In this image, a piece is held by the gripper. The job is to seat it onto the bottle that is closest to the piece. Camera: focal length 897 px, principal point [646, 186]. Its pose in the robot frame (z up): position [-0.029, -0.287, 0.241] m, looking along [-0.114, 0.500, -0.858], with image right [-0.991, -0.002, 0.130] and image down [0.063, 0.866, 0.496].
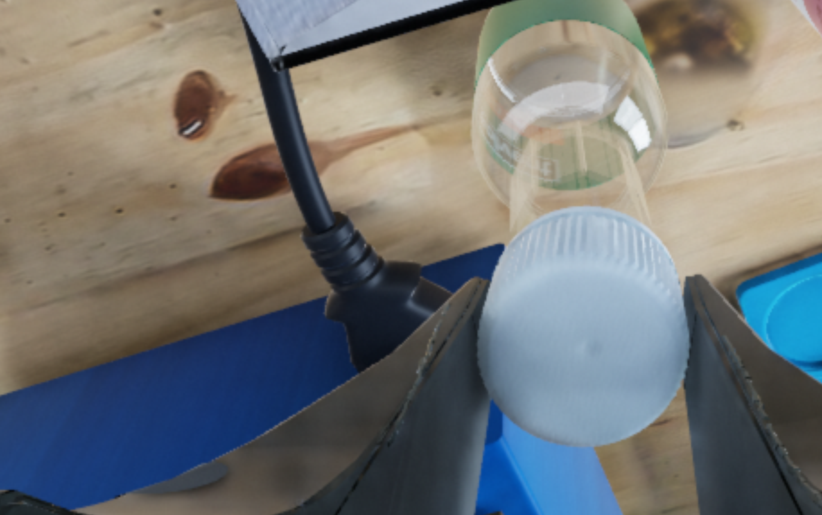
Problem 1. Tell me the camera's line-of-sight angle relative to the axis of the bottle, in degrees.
33°
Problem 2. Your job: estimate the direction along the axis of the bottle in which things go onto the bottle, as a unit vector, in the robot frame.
[0.00, 0.00, -1.00]
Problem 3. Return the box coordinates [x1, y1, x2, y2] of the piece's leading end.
[492, 205, 679, 379]
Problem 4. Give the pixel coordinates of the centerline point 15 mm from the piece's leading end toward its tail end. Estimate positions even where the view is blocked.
[584, 332]
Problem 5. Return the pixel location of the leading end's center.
[586, 295]
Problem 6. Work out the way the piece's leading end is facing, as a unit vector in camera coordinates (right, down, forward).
[-0.04, -0.27, 0.96]
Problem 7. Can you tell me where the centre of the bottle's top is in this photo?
[581, 231]
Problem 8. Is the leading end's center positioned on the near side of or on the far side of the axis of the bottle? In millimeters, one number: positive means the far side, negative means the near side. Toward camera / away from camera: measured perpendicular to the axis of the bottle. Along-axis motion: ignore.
0.8
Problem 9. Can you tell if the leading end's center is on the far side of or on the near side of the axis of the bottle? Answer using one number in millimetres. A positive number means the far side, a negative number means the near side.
0.8
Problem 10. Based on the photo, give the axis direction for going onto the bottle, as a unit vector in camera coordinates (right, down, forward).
[-0.13, -0.50, 0.86]
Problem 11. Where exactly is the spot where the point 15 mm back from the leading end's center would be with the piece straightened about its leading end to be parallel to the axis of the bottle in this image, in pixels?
[593, 353]
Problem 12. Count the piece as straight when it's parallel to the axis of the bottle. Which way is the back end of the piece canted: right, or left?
It's canted left.
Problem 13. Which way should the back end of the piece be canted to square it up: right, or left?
It should be canted right.
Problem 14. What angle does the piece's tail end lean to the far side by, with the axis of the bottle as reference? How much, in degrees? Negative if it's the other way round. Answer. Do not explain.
-15
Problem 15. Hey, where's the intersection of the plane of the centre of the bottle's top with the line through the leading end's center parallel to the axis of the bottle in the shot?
[579, 235]
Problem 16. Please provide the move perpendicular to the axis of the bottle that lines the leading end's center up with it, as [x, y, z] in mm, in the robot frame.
[-0.5, -0.8, 0.0]
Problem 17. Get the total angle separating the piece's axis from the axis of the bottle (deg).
15°
